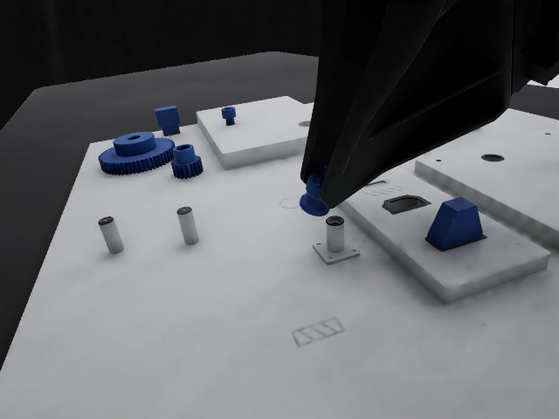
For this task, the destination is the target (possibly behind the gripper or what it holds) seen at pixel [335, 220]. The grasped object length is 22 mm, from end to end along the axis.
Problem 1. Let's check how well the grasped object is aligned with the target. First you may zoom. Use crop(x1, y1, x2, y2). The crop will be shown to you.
crop(260, 160, 370, 270)
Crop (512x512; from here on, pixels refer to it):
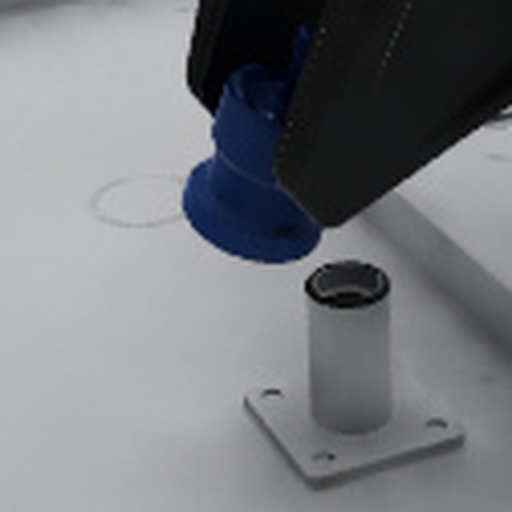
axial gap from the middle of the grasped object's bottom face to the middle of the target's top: 5.4 mm
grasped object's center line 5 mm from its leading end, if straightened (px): [246, 176]
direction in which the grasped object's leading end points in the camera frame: [-0.24, 0.79, 0.57]
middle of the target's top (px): [347, 281]
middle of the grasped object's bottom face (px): [249, 221]
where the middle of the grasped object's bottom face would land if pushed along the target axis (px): [252, 268]

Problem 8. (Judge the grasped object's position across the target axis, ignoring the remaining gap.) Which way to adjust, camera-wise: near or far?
Near.

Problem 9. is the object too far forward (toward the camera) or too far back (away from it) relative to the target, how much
too far back, 3.3 mm
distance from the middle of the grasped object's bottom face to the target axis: 9.9 mm
